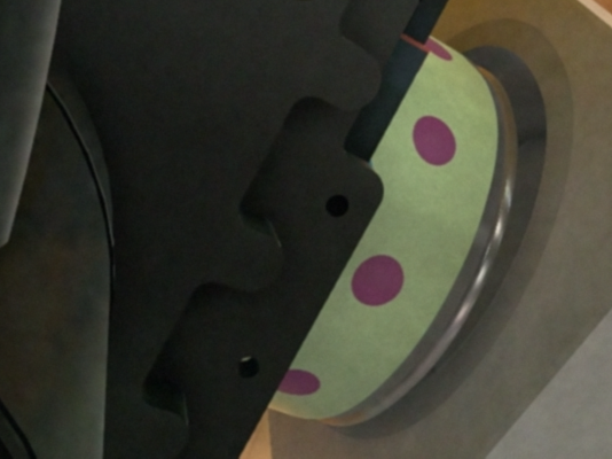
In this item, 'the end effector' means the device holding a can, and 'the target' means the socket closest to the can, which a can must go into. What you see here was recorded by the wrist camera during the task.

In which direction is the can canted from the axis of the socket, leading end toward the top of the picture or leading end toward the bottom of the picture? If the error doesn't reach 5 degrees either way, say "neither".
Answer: neither

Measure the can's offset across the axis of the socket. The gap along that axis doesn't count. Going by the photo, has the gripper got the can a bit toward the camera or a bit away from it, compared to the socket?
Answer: A bit toward the camera, 3.8 mm.

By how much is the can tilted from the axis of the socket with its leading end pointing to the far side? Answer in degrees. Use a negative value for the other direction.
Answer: -0.3

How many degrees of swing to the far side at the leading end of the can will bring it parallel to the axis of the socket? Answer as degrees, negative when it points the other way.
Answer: 0.3

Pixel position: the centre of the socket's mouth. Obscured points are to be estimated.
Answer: [415, 212]

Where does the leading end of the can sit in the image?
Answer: [392, 233]

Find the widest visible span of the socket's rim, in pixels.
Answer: 383 px

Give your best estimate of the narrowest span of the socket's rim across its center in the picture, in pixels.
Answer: 182 px

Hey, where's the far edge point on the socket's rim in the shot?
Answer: [347, 183]

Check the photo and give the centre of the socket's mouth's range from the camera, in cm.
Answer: 19.1 cm

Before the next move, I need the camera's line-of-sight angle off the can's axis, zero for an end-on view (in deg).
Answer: 63.0 degrees

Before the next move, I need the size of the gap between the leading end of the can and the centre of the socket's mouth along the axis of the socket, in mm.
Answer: 5.0 mm

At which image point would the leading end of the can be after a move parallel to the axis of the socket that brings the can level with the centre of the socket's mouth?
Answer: [410, 241]

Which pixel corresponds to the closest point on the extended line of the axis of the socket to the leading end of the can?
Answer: [397, 204]

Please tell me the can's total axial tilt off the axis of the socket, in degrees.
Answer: 1.1 degrees
